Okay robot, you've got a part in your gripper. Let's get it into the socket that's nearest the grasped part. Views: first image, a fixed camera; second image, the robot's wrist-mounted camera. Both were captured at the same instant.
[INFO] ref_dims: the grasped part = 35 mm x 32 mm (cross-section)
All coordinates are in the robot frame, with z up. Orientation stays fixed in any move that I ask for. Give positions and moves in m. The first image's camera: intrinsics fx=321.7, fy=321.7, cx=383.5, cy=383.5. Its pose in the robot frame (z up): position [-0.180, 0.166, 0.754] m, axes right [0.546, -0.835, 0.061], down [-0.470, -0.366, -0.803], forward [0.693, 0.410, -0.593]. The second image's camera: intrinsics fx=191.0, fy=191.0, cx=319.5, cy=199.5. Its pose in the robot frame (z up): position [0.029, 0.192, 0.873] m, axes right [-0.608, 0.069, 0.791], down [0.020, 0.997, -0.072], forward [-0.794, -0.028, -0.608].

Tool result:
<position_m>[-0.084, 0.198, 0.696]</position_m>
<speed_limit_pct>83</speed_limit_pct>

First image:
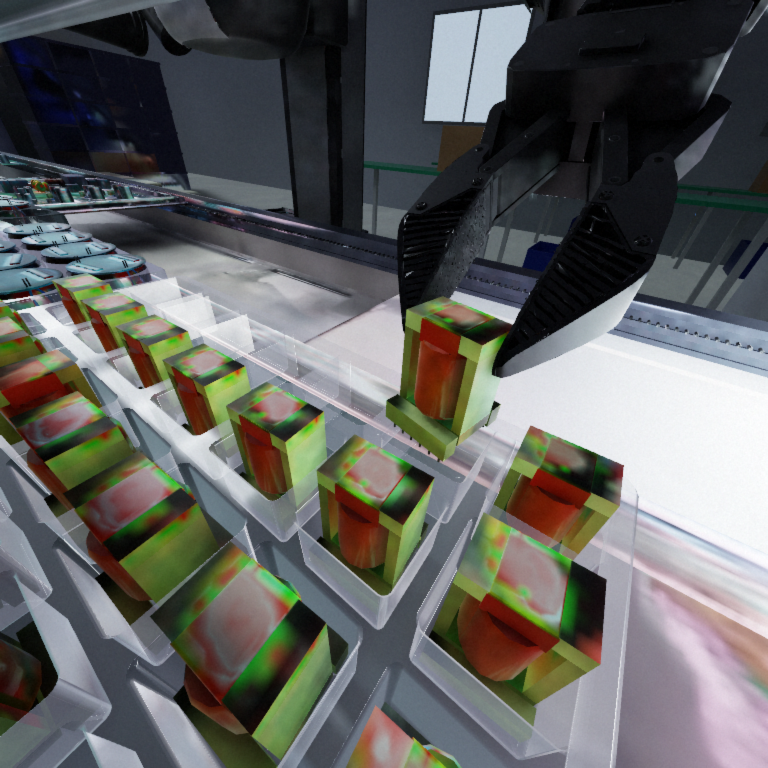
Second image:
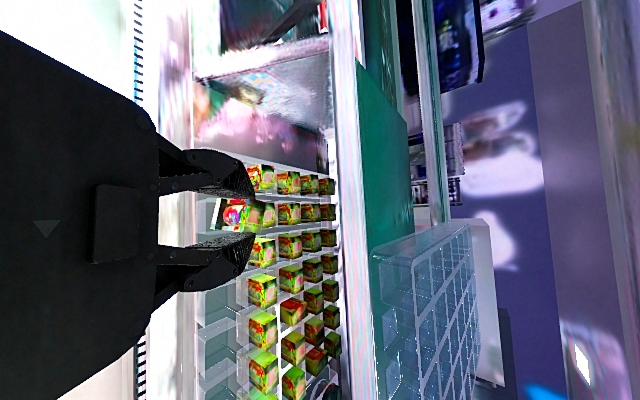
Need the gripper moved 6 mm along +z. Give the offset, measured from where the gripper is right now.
[0.000, 0.000, 0.006]
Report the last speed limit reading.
83%
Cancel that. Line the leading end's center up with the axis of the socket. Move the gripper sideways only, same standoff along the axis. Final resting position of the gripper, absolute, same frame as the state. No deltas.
[-0.083, 0.197, 0.696]
